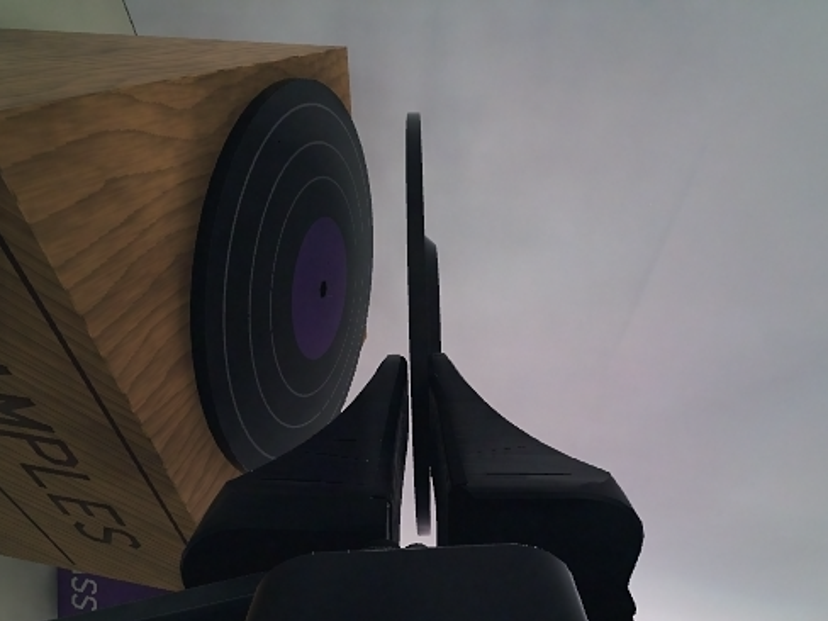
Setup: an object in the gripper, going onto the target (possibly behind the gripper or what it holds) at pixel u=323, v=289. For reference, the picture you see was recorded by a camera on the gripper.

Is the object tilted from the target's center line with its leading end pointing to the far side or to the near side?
near side

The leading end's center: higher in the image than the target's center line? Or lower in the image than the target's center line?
lower

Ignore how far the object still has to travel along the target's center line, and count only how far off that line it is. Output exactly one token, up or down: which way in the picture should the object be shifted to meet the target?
up

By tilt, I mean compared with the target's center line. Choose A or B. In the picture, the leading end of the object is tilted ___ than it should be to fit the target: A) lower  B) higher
A

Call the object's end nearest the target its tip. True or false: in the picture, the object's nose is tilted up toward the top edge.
False

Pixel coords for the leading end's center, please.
(414,324)

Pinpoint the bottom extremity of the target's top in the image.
(302,469)

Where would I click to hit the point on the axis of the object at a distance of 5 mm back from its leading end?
(426,324)

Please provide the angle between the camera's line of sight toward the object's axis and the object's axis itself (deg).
89.1

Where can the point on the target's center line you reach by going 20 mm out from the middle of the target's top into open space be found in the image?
(370,294)

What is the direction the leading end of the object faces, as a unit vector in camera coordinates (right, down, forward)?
[-1.00, 0.03, -0.02]

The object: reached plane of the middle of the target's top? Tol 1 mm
no

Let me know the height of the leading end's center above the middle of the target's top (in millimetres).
39.5

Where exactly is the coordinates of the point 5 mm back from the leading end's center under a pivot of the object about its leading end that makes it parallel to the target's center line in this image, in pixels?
(426,326)

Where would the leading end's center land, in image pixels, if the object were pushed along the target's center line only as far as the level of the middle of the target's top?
(318,312)

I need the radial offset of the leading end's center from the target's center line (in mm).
10.0
